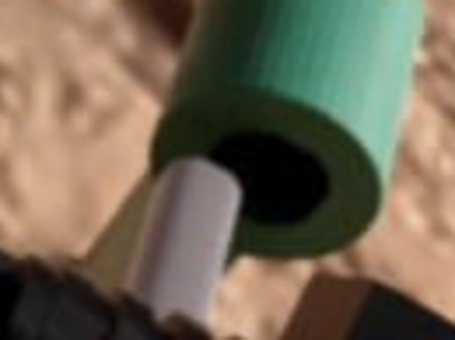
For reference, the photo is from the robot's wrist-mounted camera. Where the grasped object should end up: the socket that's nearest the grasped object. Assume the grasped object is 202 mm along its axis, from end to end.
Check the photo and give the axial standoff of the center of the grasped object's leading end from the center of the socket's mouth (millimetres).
7.7
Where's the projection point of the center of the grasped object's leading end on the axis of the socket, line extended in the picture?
(252, 225)
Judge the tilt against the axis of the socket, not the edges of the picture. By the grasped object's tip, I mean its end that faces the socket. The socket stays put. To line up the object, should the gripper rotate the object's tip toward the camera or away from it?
Rotate the tip 4° toward the camera.
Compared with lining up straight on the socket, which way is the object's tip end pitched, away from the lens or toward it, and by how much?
Away from the lens, 4°
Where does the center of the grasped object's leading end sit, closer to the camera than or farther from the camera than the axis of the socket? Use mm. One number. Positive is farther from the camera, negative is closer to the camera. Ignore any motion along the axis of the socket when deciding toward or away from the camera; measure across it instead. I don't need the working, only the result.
-3.3
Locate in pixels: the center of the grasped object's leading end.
(198, 189)
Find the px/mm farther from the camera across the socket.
5.7
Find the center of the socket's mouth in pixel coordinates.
(264, 179)
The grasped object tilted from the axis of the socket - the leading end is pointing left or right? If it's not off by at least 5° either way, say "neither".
neither
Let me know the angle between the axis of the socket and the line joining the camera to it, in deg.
46
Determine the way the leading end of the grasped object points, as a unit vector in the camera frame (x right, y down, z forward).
[0.12, -0.64, 0.76]
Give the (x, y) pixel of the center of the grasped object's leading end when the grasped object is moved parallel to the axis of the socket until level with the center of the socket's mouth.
(212, 144)
